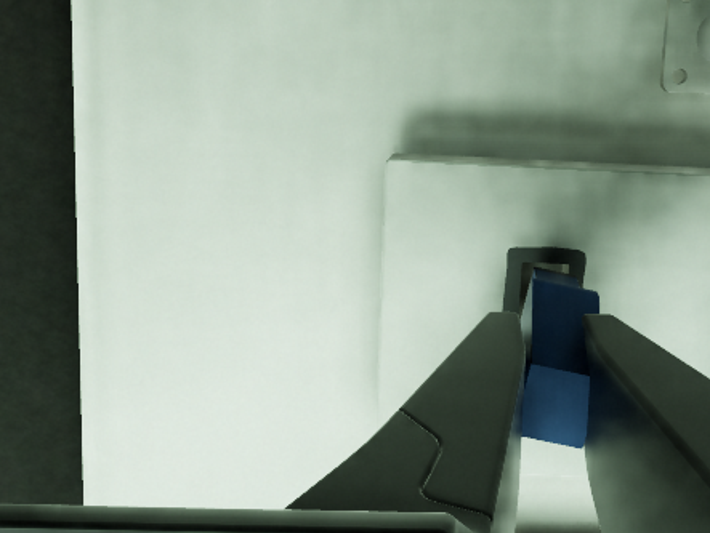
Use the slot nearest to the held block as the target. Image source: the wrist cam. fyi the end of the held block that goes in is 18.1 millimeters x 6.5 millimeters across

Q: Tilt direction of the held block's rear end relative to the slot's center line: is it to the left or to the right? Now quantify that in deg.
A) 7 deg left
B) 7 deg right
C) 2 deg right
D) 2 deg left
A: D
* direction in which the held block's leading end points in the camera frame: [0.02, -0.23, 0.97]
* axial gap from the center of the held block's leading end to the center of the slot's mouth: 1.2 mm
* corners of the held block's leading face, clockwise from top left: (533, 266), (575, 275), (547, 383), (506, 375)
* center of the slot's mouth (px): (541, 323)
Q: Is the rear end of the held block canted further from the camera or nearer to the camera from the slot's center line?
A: further
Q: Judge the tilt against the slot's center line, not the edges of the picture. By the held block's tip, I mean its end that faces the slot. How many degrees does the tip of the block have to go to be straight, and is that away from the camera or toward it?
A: 4°, away from the camera
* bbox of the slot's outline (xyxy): [513, 261, 570, 384]
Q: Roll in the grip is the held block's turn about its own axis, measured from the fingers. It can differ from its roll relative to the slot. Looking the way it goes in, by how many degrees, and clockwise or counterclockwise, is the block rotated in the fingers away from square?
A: It's rotated 12° clockwise away from square.
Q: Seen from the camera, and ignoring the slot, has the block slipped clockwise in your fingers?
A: Yes
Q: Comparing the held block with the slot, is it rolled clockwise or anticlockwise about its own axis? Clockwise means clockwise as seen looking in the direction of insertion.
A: clockwise
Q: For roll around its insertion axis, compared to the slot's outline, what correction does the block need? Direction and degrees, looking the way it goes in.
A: Counterclockwise 9°
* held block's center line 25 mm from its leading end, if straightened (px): (559, 389)
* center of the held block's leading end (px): (540, 326)
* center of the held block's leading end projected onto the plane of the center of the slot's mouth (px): (539, 323)
